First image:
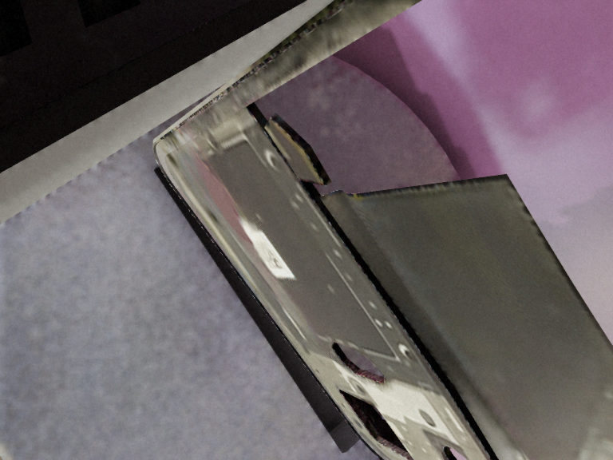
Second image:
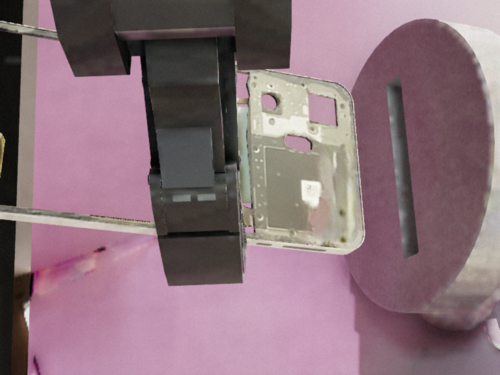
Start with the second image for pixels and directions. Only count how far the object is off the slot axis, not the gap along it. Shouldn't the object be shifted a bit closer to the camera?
No
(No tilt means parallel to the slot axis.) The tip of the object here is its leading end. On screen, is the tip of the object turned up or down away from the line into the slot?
down
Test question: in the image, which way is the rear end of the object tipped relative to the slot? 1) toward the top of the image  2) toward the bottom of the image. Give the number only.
1
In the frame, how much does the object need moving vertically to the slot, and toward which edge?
3.3 mm, toward the top edge
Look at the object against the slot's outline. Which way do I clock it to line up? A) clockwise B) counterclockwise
A
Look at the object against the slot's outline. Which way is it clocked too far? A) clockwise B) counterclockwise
B
